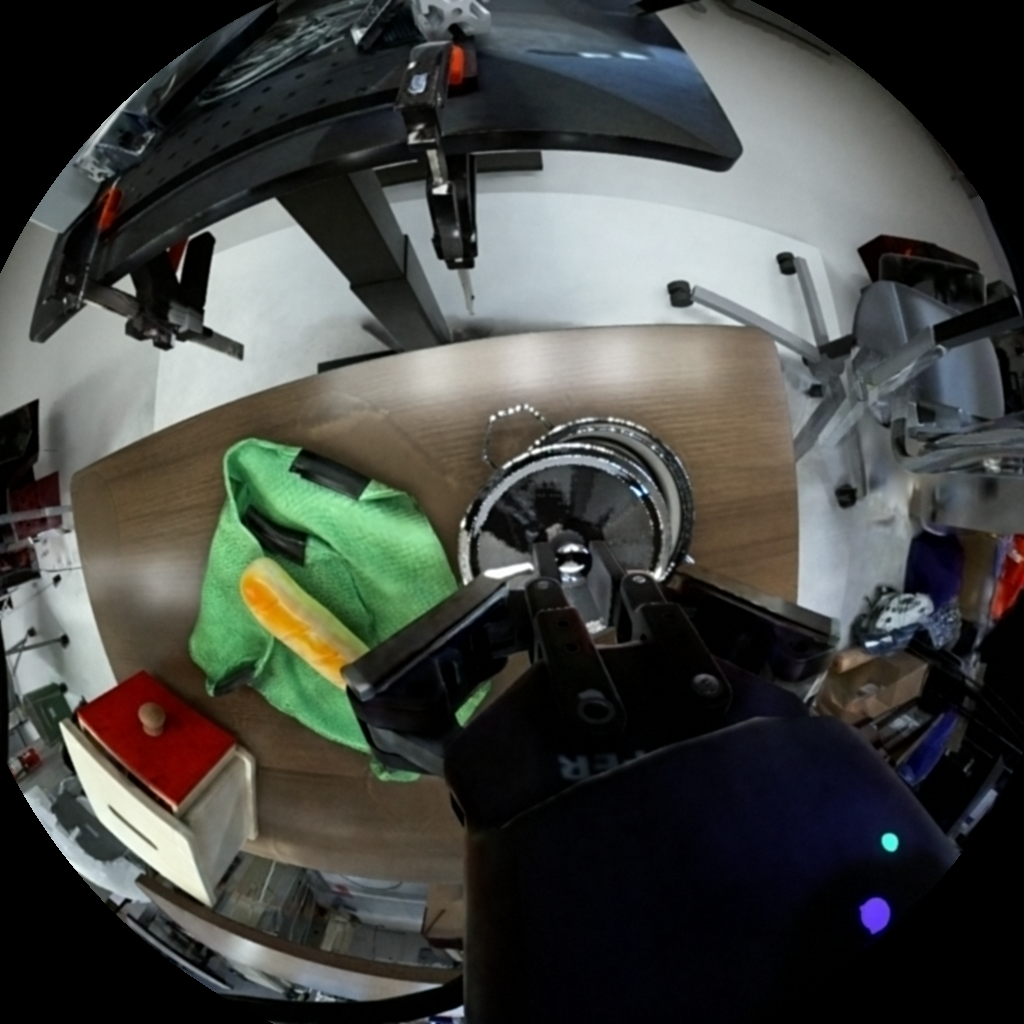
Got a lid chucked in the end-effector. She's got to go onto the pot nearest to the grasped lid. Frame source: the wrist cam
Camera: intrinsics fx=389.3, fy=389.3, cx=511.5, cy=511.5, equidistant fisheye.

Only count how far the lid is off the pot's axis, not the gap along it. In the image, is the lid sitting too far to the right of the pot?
No
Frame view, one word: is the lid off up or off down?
down
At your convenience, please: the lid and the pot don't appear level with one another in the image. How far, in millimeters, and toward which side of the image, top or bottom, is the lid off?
Toward the bottom, 12 mm
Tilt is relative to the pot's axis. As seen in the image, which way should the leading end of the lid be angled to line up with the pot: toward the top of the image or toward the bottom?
bottom
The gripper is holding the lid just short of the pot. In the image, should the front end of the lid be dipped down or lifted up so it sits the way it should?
down
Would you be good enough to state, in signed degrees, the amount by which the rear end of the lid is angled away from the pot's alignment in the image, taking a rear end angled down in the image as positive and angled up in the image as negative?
+12°
